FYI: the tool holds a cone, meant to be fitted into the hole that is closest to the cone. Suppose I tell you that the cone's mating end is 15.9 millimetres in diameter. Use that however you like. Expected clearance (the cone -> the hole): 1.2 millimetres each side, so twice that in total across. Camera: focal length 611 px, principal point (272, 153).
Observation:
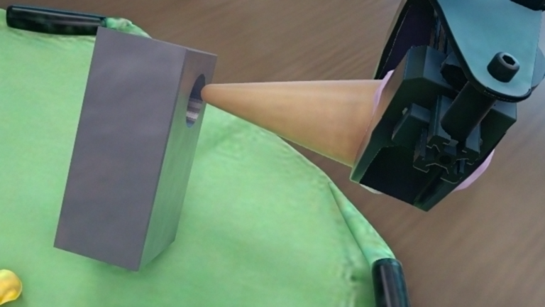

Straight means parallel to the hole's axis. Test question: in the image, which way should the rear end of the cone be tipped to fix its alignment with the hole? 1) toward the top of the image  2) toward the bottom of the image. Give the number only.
2

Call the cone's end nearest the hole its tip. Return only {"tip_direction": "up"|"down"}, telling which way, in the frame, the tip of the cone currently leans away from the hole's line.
{"tip_direction": "down"}

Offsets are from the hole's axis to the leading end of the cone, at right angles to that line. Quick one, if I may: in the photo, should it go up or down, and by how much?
Down, 3 mm

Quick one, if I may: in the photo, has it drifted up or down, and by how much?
Up, 3 mm

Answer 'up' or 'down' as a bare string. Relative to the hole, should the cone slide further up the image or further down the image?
down
